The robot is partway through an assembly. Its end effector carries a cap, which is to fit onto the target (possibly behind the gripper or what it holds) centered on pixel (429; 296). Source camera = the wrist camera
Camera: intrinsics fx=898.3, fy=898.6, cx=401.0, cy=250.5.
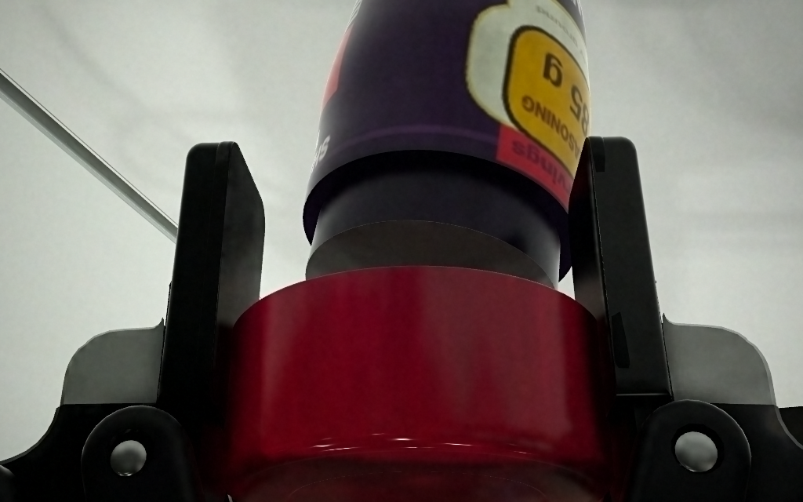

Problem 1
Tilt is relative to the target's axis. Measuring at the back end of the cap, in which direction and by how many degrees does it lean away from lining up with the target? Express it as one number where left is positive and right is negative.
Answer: -8°
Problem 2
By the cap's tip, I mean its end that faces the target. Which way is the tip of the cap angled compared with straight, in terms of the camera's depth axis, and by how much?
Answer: Toward the camera, 6°
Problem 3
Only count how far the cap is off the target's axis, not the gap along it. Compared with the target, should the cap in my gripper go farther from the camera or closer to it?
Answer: It should go farther from the camera.
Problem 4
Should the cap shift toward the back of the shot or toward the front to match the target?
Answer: Toward the back
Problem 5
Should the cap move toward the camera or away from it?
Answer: away
